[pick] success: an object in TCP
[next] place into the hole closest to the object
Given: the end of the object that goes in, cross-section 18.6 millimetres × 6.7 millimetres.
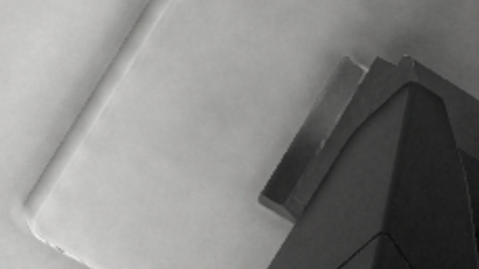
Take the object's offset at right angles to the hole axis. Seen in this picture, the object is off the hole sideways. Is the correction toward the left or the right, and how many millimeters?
Toward the left, 3 mm
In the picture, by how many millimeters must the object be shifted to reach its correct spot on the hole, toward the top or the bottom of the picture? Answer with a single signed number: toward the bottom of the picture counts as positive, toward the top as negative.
+1 mm
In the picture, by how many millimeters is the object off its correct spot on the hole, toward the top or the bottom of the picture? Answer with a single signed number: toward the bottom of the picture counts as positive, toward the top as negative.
-1 mm
